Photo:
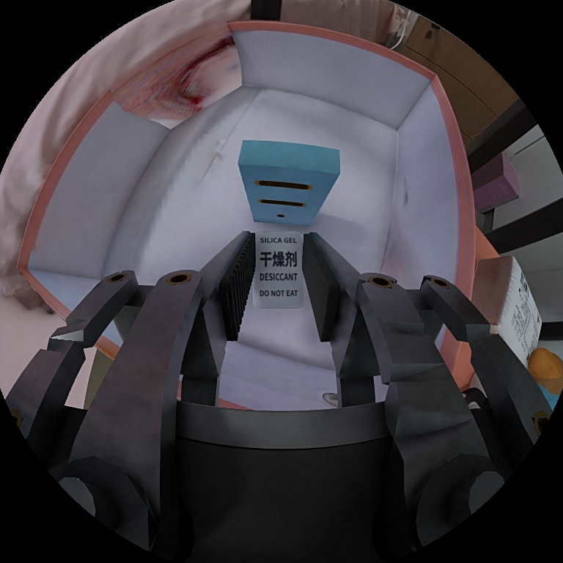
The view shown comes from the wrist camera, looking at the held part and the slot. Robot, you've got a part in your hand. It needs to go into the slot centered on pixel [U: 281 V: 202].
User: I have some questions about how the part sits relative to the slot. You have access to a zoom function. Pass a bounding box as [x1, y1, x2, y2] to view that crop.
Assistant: [170, 110, 400, 340]
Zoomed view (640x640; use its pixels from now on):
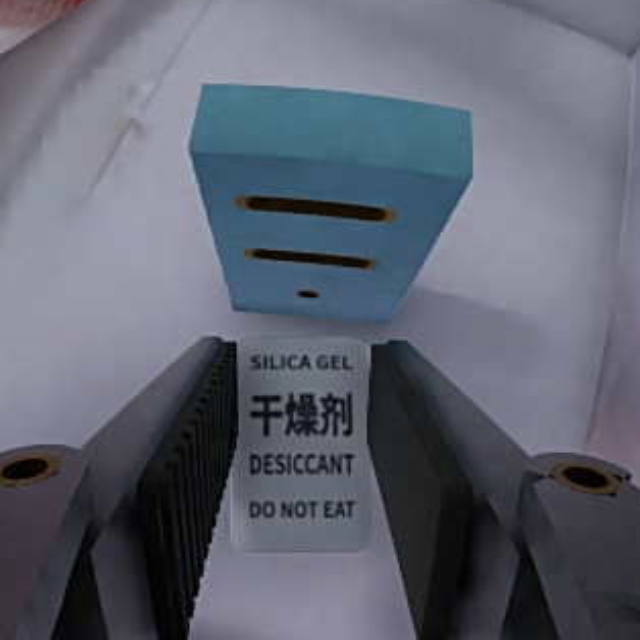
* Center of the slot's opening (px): (311, 258)
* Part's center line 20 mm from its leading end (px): (301, 428)
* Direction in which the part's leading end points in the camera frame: [-0.01, -0.99, 0.12]
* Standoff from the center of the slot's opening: 26.0 mm
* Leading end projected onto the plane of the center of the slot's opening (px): (311, 228)
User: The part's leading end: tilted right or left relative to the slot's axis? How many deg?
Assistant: Left, 5°
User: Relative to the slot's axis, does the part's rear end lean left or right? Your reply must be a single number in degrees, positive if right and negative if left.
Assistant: 5
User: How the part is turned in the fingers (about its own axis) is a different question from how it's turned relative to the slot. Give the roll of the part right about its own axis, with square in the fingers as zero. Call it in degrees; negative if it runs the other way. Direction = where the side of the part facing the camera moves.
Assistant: 1
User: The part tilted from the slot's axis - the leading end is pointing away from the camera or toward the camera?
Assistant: Away
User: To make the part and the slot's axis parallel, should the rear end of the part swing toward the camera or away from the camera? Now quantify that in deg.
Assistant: Away, 4°
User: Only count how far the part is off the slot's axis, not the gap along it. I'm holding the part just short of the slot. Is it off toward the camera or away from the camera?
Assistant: It's off toward the camera.
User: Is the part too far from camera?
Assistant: No
